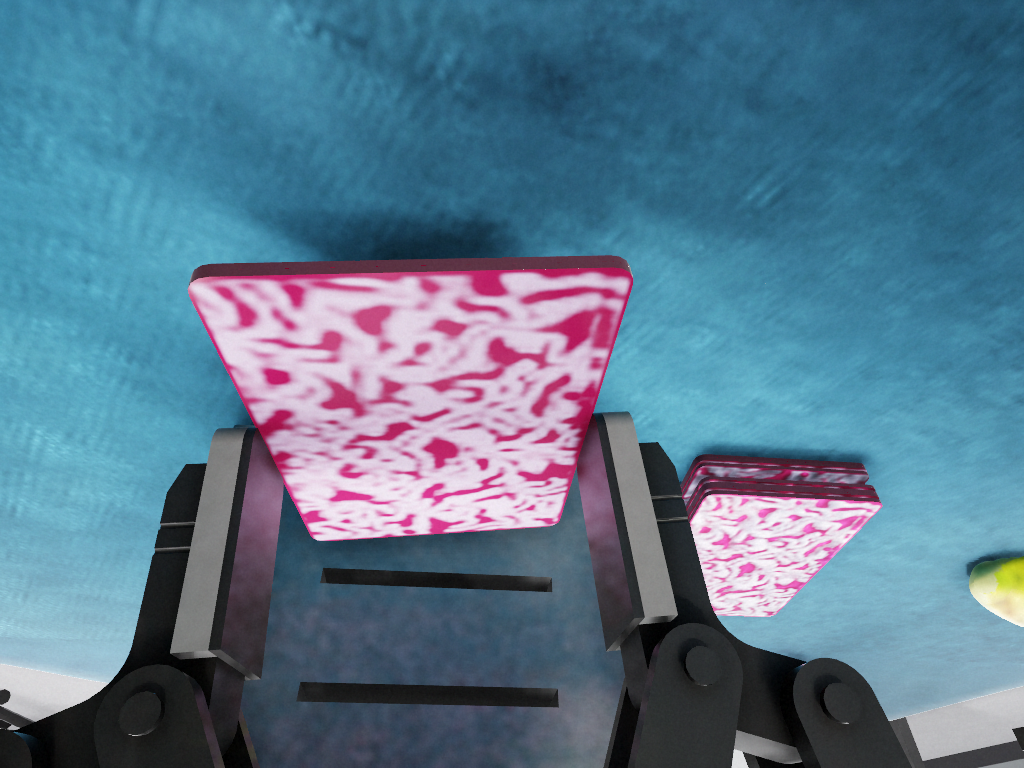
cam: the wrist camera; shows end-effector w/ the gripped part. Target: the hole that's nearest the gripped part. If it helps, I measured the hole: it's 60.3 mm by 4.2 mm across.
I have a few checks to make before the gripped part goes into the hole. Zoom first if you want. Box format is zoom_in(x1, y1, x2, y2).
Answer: zoom_in(150, 100, 750, 700)
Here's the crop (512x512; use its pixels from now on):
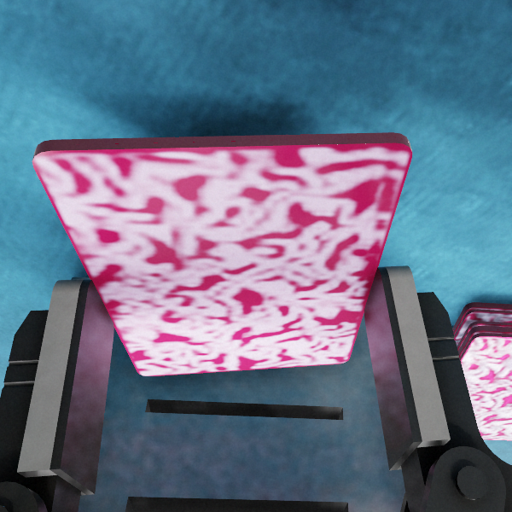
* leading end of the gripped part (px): [245, 366]
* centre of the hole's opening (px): [246, 409]
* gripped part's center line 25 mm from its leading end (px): [242, 327]
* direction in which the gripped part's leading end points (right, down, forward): [-0.06, 0.57, 0.82]
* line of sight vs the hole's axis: 26°
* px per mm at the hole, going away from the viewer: 3.1
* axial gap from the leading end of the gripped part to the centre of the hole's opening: 21.3 mm
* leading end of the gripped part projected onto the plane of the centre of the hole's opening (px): [244, 400]
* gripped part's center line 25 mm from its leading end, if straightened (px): [248, 315]
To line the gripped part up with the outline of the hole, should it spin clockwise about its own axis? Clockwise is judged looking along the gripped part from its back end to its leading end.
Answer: yes
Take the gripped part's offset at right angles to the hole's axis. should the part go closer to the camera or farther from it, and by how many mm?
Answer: closer to the camera, 2.9 mm
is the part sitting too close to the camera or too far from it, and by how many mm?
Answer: too far from the camera, 2.9 mm
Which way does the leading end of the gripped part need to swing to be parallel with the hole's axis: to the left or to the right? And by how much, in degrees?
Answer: 3° left
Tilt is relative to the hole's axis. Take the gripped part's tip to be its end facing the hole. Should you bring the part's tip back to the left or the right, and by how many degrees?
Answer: The left, 3°
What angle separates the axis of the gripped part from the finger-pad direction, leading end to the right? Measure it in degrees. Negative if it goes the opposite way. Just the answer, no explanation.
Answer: 0
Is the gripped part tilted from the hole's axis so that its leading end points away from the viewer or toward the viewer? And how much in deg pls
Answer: 8° away
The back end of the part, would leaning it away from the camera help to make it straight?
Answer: Yes
